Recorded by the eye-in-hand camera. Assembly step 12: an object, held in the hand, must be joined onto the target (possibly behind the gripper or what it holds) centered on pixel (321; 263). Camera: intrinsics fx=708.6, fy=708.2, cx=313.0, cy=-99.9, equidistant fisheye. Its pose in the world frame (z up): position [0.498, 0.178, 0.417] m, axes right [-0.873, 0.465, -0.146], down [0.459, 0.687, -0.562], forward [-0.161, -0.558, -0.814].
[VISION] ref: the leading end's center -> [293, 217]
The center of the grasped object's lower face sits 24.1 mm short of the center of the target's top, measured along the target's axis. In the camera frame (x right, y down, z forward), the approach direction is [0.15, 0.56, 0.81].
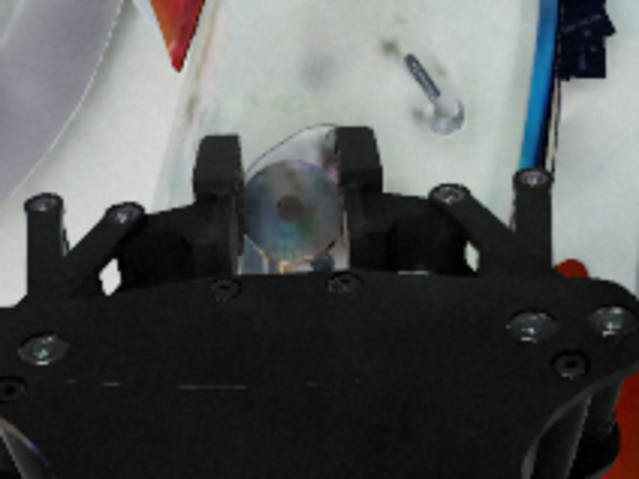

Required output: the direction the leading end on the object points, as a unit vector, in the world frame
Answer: [0.10, -0.08, -0.99]
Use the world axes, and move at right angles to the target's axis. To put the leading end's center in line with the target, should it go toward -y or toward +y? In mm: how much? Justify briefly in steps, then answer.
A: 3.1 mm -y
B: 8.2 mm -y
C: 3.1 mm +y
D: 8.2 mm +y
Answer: Move to the right ≈ 2.7 mm, along [-0.88, 0.47, 0.00]
Move toward the bottom of the picture ≈ 7.9 mm, along [0.47, 0.88, 0.00]
y: 2.7 × 0.47 + 7.9 × 0.88 = 8.2 mm
Final answer: D
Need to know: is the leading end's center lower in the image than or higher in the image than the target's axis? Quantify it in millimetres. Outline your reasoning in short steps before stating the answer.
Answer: Leading end at [293, 217], target at [321, 263]
Gap along the axis ≈ 24.1 mm
Pushed straight on, it lands at [310, 232]
Its miss has a component of 31.3 px toward the top of the picture
Scale that way ≈ 3.97 px/mm
Offset = 31.3 / 3.97 = 7.9 mm
Final answer: 7.9 mm higher
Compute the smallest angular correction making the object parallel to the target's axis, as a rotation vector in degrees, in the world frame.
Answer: [5, 6, 0]
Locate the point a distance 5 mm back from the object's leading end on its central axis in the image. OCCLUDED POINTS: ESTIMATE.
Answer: [292, 213]
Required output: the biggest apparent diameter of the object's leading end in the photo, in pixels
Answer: 100
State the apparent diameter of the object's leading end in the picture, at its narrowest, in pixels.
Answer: 96
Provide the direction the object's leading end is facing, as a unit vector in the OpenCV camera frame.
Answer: [0.02, 0.55, 0.84]
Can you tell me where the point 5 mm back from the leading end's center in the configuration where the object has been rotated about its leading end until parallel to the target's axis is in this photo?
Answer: [289, 213]
